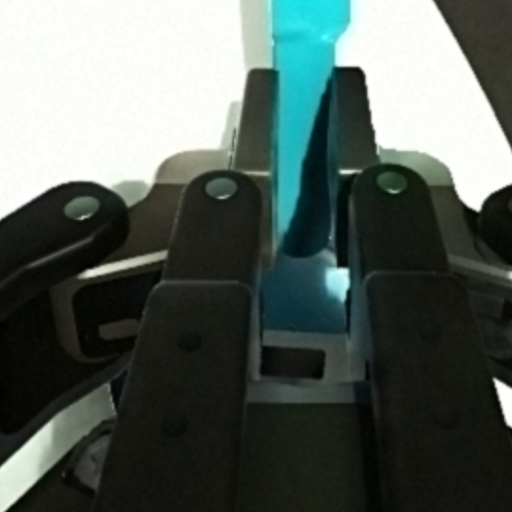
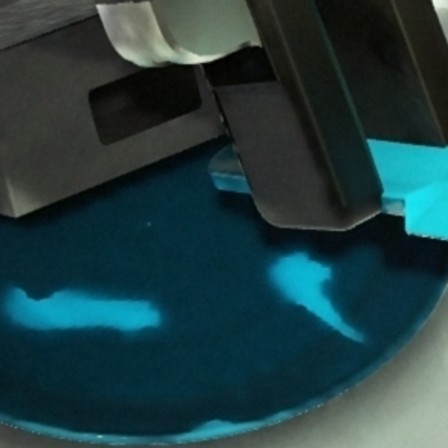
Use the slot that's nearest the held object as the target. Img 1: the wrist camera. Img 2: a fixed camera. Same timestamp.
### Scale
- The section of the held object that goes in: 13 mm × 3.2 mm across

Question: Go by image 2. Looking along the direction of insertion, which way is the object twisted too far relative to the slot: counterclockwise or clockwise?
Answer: counterclockwise

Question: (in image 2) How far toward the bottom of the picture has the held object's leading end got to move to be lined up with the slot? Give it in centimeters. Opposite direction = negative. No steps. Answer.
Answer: -0.61

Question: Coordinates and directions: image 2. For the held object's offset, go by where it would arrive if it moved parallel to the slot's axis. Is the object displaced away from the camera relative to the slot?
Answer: No

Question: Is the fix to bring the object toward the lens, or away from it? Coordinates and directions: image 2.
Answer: Away from the lens, 0.7 mm.

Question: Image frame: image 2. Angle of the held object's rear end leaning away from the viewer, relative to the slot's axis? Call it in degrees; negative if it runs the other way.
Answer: -1

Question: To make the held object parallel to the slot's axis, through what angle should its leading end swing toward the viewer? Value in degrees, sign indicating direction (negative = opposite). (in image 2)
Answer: +1

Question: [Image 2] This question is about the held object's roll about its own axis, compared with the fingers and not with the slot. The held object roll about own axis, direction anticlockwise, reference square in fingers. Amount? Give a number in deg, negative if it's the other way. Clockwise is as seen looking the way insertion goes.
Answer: +6

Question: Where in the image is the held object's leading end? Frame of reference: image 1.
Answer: (302, 254)

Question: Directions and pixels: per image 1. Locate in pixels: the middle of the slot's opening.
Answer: (285, 361)

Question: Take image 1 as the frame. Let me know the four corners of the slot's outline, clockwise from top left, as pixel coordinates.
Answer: (250, 344), (326, 349), (323, 379), (243, 374)

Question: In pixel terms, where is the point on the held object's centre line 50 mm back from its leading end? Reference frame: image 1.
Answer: (303, 58)

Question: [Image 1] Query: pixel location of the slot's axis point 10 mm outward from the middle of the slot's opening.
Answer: (285, 328)

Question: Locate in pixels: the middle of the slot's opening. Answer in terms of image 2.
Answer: (145, 99)

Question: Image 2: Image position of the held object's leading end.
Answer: (228, 155)

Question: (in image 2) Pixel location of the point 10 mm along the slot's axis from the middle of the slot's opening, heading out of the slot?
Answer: (179, 104)

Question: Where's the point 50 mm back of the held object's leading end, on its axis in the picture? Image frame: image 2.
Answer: (427, 180)

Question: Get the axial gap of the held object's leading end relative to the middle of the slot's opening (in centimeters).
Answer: 2.71 cm

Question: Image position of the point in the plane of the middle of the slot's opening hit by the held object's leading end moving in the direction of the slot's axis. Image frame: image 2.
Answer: (134, 138)

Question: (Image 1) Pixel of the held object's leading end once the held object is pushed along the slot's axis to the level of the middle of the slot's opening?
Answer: (302, 346)

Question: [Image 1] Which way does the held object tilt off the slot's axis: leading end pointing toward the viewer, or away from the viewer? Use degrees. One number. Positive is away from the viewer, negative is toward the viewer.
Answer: +2

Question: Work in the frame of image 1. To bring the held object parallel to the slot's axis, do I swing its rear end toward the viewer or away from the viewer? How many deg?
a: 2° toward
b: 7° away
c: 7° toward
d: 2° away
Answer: d
